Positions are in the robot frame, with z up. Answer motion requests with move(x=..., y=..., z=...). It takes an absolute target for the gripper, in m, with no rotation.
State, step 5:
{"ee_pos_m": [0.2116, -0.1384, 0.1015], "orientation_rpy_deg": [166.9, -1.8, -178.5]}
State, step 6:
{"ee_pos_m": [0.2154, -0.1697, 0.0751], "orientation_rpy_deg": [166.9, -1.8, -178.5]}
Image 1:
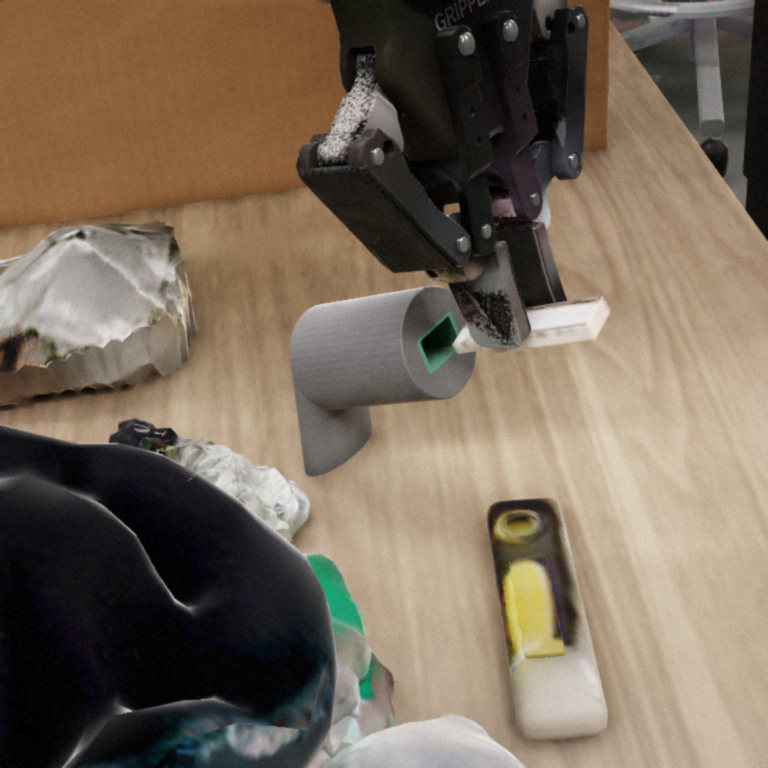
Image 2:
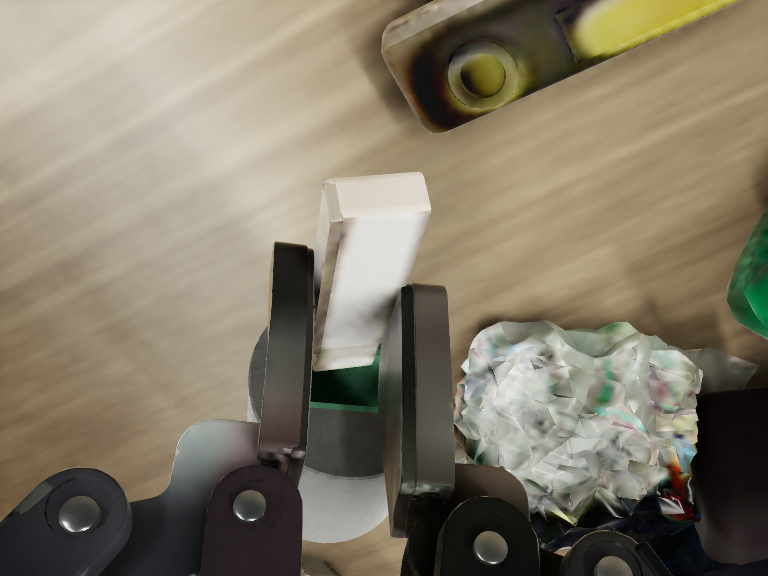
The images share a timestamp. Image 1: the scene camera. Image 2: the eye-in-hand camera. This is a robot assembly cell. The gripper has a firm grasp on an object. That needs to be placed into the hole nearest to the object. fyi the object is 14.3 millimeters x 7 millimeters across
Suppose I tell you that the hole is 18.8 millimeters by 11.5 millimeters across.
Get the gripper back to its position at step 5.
move(x=0.2116, y=-0.1384, z=0.1015)
